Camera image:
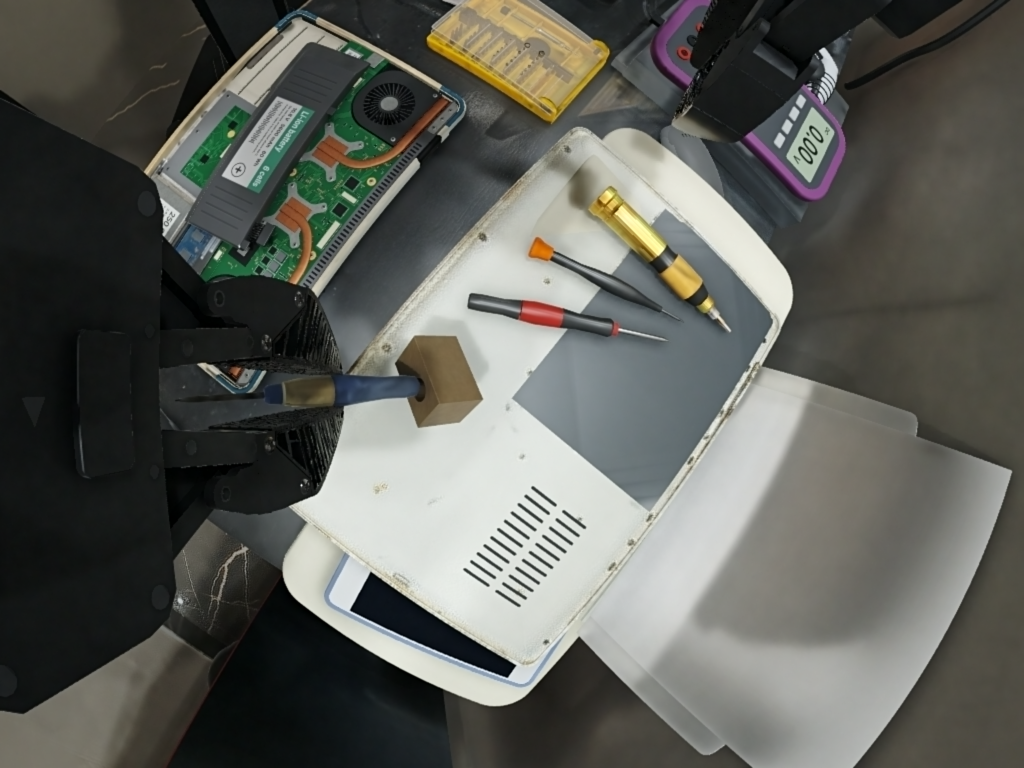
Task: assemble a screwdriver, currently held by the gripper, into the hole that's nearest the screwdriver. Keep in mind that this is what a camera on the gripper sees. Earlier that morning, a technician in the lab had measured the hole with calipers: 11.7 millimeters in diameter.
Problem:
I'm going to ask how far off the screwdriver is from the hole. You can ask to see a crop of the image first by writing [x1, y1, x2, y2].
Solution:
[360, 320, 460, 420]
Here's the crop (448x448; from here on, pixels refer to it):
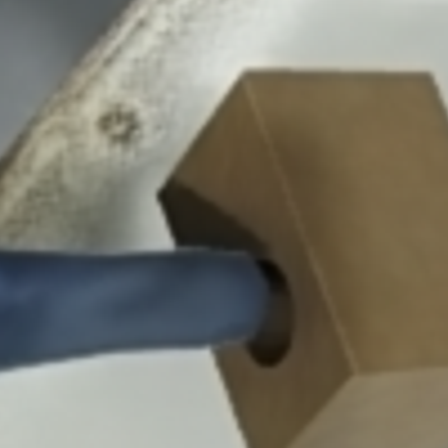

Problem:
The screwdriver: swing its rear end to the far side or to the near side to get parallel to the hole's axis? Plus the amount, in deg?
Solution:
2° to the near side

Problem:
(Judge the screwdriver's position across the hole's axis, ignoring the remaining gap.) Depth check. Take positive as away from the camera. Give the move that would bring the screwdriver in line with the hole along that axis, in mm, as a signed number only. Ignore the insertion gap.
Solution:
+2.4

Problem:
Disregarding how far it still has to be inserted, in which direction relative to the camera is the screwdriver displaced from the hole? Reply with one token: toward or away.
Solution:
toward

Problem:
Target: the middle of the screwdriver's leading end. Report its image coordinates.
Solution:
(259, 294)

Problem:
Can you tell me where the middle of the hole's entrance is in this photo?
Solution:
(264, 312)

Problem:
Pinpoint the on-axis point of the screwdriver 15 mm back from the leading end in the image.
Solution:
(134, 302)

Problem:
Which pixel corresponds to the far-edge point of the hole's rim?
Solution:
(236, 314)

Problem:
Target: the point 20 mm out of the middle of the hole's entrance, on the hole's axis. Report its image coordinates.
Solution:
(101, 324)

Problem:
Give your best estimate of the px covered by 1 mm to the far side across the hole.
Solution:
4.8

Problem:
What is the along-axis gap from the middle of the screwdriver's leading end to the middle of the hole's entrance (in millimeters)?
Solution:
2.0

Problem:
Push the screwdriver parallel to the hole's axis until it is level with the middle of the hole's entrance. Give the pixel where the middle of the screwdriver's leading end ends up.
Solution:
(275, 293)

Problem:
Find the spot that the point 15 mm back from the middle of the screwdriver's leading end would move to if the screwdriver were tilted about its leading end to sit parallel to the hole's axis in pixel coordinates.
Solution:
(136, 303)
